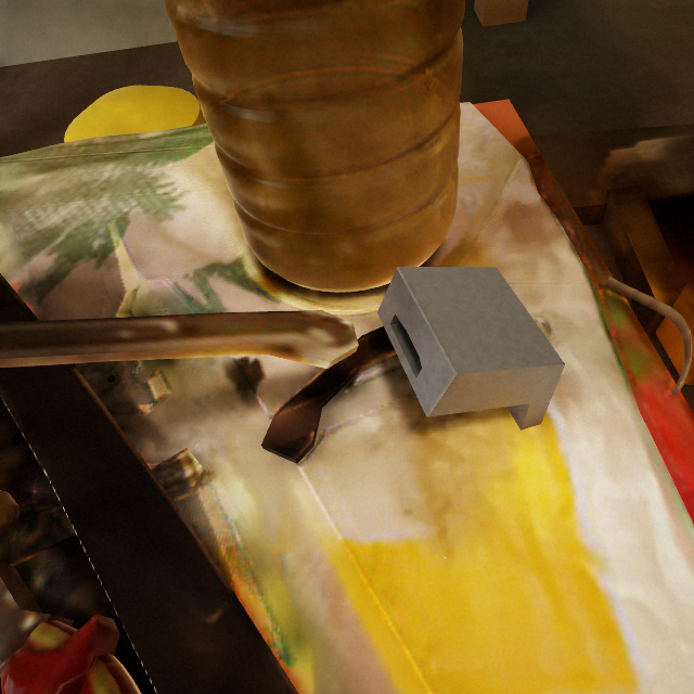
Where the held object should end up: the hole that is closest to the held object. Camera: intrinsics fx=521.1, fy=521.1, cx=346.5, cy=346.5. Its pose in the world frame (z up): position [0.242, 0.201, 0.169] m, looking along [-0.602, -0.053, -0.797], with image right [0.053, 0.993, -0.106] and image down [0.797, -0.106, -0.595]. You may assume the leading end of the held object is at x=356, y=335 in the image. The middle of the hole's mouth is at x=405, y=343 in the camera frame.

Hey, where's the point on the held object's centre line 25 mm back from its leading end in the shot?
x=260, y=341
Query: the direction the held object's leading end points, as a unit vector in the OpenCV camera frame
[0.91, -0.06, 0.41]
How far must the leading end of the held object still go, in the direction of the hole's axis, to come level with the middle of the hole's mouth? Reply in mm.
14.2 mm
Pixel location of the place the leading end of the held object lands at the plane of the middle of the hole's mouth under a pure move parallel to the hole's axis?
x=404, y=333
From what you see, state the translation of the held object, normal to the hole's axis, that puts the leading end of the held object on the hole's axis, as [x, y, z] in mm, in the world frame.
[2.4, 0.0, -1.6]
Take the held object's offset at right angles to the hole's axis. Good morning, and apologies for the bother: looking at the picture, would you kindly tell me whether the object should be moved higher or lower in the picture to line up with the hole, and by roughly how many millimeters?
Lower, by 2.9 mm
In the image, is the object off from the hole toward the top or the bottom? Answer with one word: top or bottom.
top
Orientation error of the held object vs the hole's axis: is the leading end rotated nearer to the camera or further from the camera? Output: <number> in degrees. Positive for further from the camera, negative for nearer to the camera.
0
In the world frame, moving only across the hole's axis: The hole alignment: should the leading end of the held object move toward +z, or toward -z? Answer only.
-z
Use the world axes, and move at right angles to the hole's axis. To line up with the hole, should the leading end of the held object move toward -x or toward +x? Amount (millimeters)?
2.4 mm +x
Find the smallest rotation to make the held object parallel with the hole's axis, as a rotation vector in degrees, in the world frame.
[0, 0, 0]
